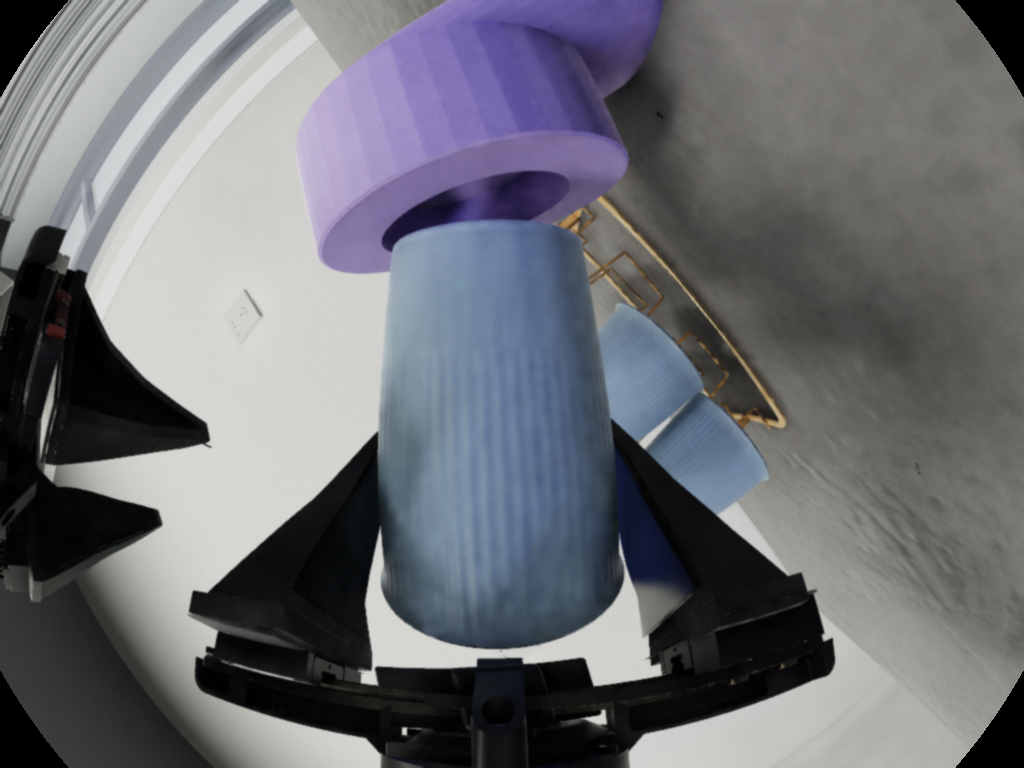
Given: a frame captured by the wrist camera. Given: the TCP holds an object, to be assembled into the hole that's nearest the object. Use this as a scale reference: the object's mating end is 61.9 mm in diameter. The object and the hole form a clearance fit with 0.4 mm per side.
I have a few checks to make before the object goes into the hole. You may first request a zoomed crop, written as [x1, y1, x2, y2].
[240, 30, 820, 610]
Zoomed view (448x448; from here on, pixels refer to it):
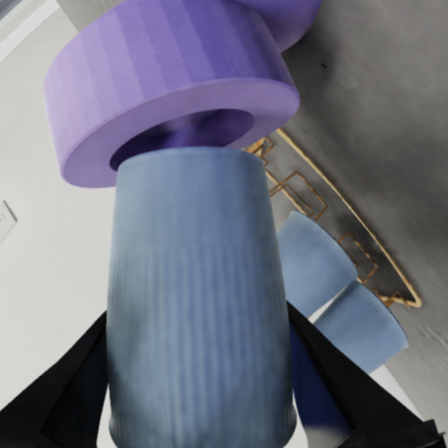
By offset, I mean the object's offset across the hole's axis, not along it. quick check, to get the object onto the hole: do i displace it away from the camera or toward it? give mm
away from the camera, 4.3 mm
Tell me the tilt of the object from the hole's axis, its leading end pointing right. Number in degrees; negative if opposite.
16
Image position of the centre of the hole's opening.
[183, 144]
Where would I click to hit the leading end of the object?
[190, 165]
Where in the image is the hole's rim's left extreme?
[113, 170]
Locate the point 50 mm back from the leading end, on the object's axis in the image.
[195, 290]
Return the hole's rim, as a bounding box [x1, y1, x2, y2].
[109, 109, 254, 172]
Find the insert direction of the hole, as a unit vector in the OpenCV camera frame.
[-0.31, -0.94, -0.12]
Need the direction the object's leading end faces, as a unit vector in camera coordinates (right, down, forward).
[-0.04, -0.99, -0.12]
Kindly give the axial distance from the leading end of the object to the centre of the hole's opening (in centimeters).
1.07 cm
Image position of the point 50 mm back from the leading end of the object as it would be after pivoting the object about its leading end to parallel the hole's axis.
[229, 284]
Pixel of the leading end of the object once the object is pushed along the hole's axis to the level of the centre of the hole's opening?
[182, 141]
